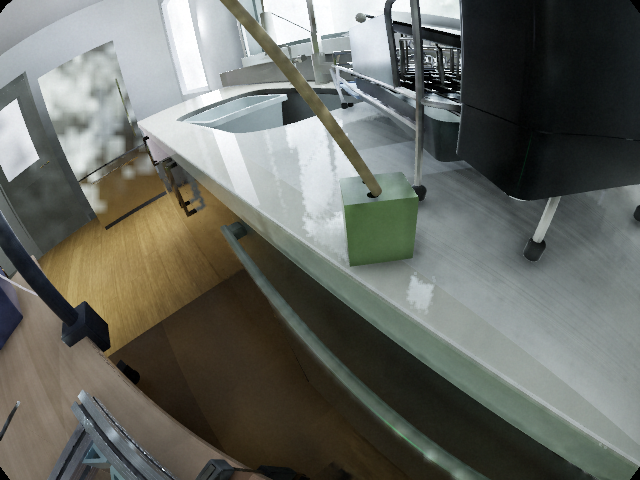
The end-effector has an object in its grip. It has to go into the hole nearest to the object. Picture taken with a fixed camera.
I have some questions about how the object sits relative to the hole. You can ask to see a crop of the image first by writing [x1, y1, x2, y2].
[330, 140, 430, 240]
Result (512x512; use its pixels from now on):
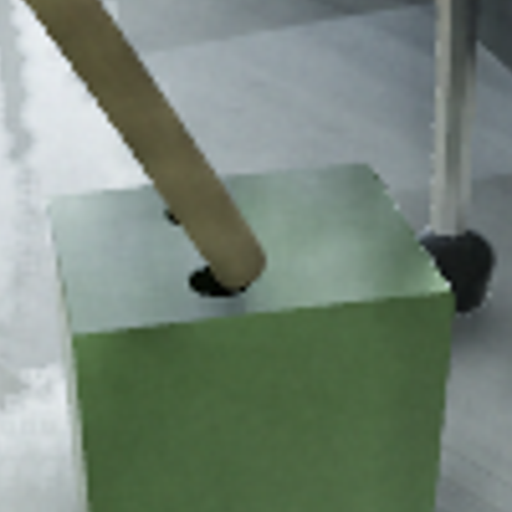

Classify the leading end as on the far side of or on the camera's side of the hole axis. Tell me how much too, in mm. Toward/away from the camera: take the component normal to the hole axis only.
camera's side, 2.2 mm

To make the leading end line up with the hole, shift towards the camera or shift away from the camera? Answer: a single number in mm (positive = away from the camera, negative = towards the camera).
+2.2

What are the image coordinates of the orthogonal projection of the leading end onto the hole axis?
(219, 264)

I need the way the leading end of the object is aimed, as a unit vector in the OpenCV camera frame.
[0.57, 0.63, 0.53]

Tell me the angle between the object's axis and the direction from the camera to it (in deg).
58 degrees

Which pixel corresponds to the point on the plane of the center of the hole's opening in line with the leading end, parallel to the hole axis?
(247, 291)

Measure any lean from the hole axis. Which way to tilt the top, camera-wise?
Away from the camera.

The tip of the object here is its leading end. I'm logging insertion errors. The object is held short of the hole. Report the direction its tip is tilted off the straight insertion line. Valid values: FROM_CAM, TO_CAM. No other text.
FROM_CAM

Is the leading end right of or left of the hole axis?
right

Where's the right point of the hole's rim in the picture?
(252, 280)

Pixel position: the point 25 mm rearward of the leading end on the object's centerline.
(120, 82)

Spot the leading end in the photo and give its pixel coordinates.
(247, 274)

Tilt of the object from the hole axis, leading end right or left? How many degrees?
right, 26 degrees

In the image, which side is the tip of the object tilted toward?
Right

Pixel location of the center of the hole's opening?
(219, 280)

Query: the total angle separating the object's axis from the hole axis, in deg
27 degrees
